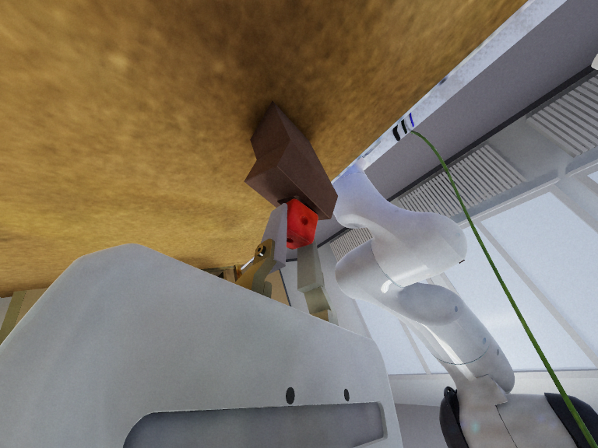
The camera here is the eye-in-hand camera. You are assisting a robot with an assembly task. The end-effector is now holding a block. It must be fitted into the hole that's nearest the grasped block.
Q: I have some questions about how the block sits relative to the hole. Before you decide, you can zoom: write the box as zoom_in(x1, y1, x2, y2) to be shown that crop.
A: zoom_in(260, 170, 360, 270)
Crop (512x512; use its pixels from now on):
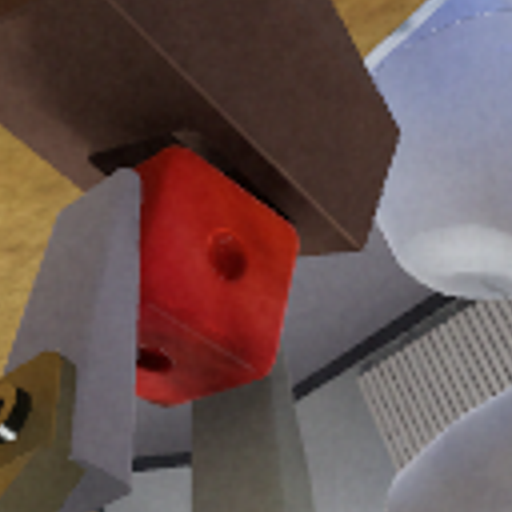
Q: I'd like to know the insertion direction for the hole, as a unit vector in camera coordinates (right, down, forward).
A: [0.33, -0.85, 0.40]
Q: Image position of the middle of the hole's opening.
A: (189, 191)
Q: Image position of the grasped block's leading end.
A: (189, 213)
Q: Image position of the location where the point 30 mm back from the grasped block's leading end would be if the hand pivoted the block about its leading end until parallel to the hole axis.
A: (135, 346)
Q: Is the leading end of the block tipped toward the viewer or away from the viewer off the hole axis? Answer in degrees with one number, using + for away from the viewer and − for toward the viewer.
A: 9
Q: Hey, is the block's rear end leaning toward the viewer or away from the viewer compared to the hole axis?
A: Toward
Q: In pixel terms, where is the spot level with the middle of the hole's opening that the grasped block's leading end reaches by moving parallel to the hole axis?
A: (203, 180)
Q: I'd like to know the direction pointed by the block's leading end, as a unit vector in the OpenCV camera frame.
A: [0.22, -0.82, 0.53]
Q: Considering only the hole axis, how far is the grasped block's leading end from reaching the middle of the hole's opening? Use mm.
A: 8.2 mm
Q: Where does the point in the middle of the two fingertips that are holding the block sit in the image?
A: (168, 250)
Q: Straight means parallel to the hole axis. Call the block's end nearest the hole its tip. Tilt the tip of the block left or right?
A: Right
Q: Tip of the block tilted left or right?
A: Left
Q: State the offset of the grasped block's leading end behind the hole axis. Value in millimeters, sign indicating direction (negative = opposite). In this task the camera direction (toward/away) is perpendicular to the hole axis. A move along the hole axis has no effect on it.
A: -6.8
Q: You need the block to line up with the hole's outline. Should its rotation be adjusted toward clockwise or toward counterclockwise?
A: It should be adjusted toward clockwise.
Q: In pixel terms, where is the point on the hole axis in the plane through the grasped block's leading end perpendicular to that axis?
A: (176, 224)
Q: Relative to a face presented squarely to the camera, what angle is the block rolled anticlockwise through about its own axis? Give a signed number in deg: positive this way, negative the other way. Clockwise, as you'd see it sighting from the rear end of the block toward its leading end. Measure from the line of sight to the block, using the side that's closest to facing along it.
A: -31
